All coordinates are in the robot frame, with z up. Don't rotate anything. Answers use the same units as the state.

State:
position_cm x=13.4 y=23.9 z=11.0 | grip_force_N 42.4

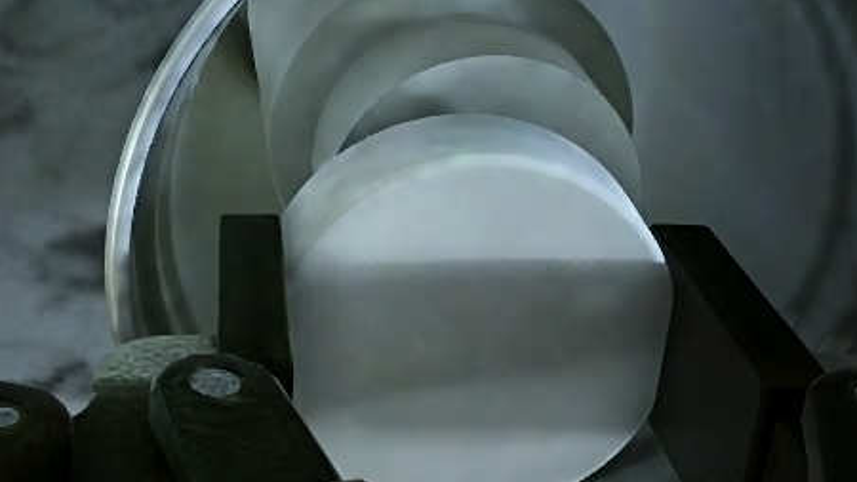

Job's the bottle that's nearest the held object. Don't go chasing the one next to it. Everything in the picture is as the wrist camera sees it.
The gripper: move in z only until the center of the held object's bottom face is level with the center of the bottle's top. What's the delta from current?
x=0.0 y=0.0 z=-1.3

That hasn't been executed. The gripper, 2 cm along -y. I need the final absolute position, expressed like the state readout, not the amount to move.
x=13.4 y=21.9 z=11.0
